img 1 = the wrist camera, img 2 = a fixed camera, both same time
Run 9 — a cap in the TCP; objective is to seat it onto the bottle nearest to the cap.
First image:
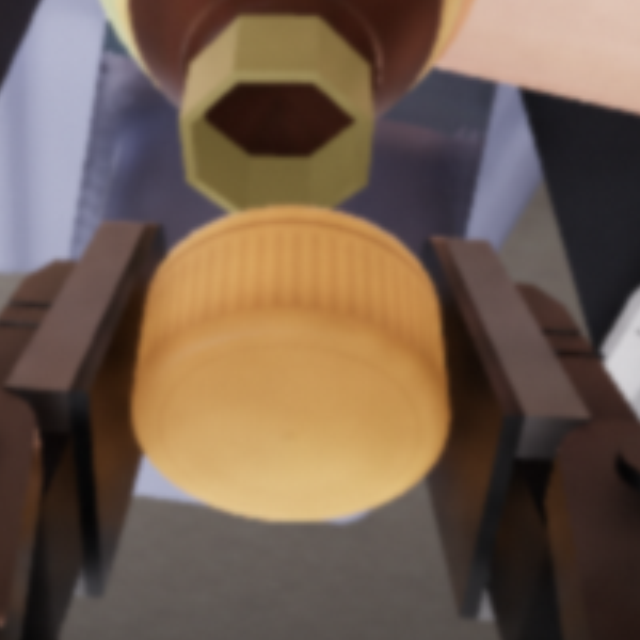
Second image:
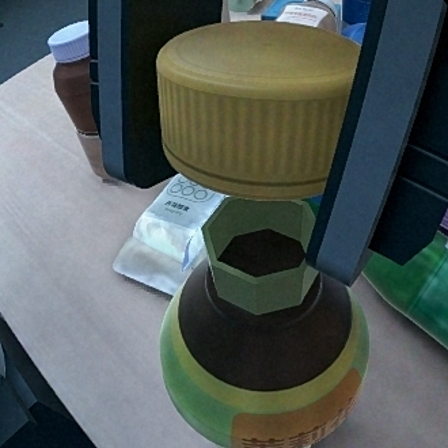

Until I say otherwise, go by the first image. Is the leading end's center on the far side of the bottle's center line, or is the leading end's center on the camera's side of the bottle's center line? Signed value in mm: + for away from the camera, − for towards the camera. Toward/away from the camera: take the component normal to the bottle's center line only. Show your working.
The first image: leading end at [291, 319], bottle at [275, 153]
The second image: leading end at [265, 141], bottle at [261, 231]
Let g be the gap along the axis, d the offset away from the first image's camera, and s the offset to the right in the first image
s ≈ 2.7 mm
In the first image it looks 17.9 mm out along the axis: 0.62 g + 0.78 d - 0.02 s = 17.9
In the second image it looks 14.4 mm out along the axis: 0.63 g - 0.65 d - 0.42 s = 14.4
Solving: g = 26.6 mm, d = 1.9 mm
Answer: 1.9

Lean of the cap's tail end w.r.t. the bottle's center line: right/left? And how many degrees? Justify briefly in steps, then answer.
Leading end at [291, 319]
10 mm back along its center line: [289, 387]
If it were straight, that would be at [288, 395]
The difference has a component of 0.0 px right
At about 9.88 px/mm, that's 0.0 / 9.88 = 0.0 mm
Its tail end leans asin(0.0 / 10) = 0° that way
Answer: 0 degrees

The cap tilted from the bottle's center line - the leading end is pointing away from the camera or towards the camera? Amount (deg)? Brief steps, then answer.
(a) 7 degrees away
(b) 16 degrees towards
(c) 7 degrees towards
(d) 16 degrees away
Leading end at [291, 319]
10 mm back along its center line: [289, 387]
If it were straight, that would be at [288, 395]
The difference has a component of 7.4 px towards the camera
At about 5.62 px/mm, that's 7.4 / 5.62 = 1.3 mm
Its tail end leans asin(1.3 / 10) = 7° that way, so its leading end points away from the camera
Answer: a
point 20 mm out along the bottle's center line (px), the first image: [269, 264]
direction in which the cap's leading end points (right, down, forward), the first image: [0.05, -0.65, 0.76]
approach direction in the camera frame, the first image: [0.05, -0.75, 0.66]
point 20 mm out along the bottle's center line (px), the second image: [257, 159]
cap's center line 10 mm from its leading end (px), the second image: [266, 84]
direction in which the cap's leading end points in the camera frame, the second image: [0.07, 0.54, 0.84]
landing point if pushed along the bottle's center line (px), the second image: [268, 242]
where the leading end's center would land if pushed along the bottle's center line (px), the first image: [296, 165]
